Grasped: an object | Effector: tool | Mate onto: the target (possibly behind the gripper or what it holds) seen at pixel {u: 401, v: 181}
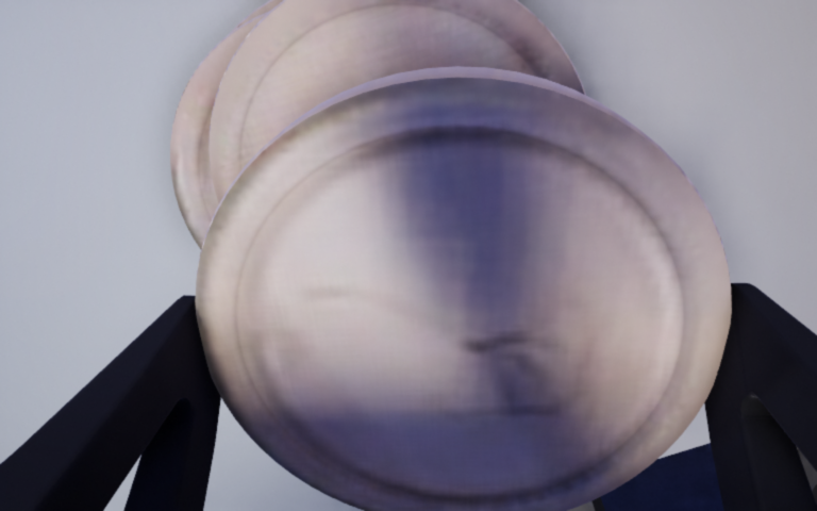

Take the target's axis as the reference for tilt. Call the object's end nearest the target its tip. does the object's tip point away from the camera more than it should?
yes
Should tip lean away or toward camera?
toward
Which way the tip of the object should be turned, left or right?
It should be turned to the left.
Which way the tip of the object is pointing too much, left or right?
It points too much to the right.
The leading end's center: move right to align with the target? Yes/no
No
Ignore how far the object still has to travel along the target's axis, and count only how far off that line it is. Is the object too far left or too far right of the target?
right
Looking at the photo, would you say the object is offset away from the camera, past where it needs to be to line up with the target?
Yes
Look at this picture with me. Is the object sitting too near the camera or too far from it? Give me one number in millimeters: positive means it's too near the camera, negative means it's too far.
-11.7 mm
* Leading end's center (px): (452, 319)
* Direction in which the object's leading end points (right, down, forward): [0.07, -0.44, 0.90]
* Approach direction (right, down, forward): [0.00, -0.50, 0.87]
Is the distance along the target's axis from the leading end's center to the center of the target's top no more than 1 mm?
No
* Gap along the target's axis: 32.2 mm
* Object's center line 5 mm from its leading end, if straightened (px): (454, 338)
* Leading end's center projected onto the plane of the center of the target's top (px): (442, 229)
